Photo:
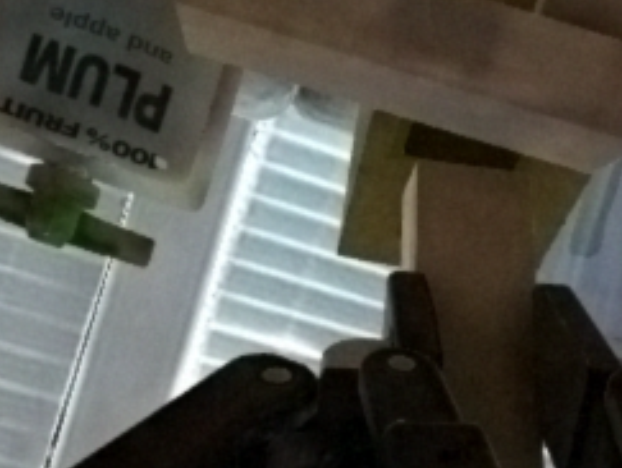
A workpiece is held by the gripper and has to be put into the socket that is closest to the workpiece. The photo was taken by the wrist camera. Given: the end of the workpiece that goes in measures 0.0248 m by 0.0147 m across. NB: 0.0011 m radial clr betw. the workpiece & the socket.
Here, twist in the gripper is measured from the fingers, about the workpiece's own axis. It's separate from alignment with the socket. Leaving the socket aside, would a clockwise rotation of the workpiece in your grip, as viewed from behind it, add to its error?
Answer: Yes
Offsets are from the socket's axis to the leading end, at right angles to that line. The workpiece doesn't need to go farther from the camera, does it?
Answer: Yes, it does.
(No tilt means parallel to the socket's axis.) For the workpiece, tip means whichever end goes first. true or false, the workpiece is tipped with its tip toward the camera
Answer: true
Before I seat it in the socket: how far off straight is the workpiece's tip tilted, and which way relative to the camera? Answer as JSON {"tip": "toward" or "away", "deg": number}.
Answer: {"tip": "toward", "deg": 10.6}
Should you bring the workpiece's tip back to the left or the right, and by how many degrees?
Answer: The right, 2.1°
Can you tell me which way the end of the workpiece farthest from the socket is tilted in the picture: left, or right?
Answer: Right
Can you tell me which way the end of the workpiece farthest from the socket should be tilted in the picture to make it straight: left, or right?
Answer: Left
